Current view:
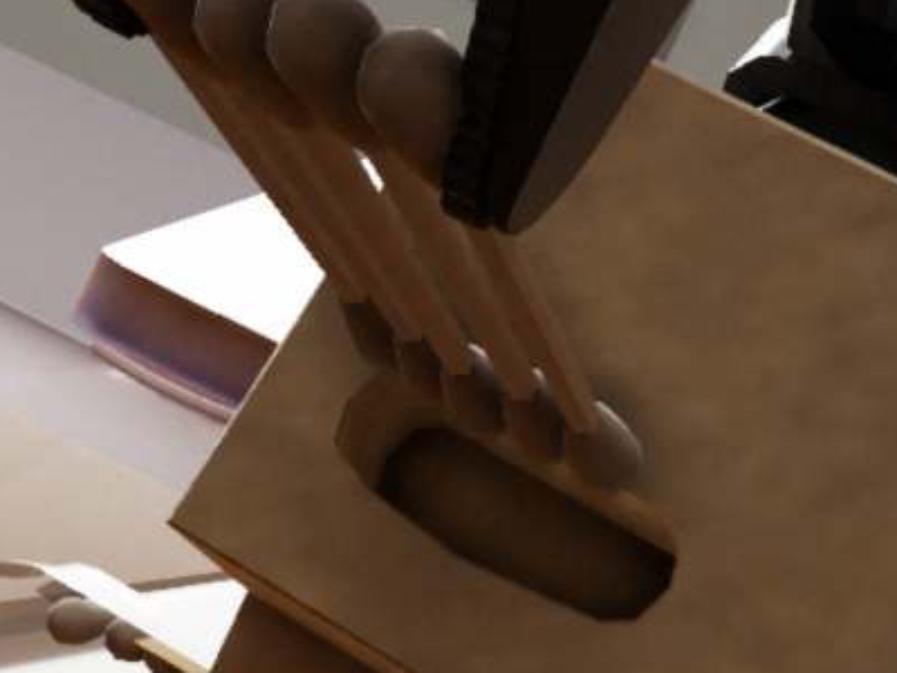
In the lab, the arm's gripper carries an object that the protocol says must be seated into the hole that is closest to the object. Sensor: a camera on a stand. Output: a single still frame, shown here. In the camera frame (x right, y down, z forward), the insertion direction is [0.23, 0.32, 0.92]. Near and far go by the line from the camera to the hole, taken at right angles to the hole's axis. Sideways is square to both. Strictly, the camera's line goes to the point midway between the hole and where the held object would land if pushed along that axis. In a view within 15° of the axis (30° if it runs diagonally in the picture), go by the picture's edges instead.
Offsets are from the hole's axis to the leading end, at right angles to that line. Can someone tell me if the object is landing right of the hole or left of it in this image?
It's landing right of it.
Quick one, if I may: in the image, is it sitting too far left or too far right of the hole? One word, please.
right
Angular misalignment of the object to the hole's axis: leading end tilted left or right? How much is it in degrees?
Right, 1°
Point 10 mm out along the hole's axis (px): (475, 461)
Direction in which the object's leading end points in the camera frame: [0.24, 0.31, 0.92]
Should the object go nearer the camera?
Yes
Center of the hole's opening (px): (498, 499)
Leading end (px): (503, 416)
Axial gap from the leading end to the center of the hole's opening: 1.0 mm
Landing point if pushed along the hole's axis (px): (505, 420)
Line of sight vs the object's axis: 17°
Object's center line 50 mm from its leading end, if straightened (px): (352, 138)
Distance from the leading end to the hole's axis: 5.4 mm
